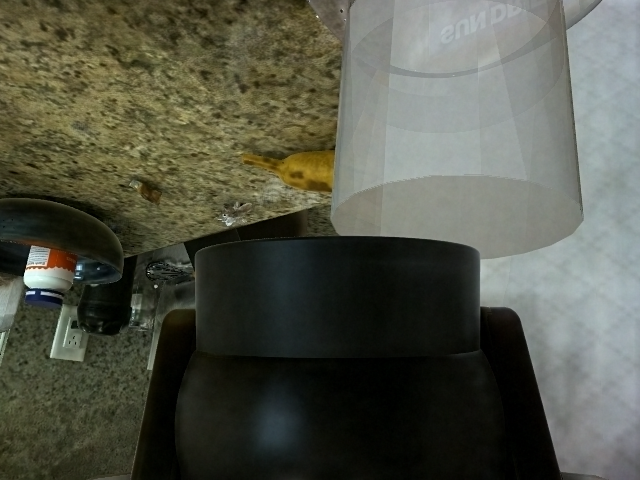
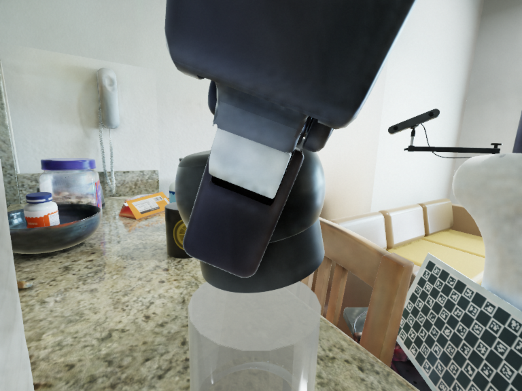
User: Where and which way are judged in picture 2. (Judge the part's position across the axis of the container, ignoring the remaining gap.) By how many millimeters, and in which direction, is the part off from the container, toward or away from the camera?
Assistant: 19 mm away from the camera
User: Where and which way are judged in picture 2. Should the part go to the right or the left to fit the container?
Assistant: It should go to the left.
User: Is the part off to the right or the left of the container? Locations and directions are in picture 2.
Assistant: It's off to the right.
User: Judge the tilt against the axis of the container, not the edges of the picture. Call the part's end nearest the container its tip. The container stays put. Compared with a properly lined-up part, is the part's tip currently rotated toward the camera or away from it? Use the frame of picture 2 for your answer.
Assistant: The tip is rotated 3° away from the camera.
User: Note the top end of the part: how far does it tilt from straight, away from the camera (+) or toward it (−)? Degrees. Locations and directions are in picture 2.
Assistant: -3°
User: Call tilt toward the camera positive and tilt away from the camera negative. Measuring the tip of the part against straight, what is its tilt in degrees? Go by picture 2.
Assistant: -3°
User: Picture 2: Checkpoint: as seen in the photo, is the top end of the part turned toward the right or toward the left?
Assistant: left
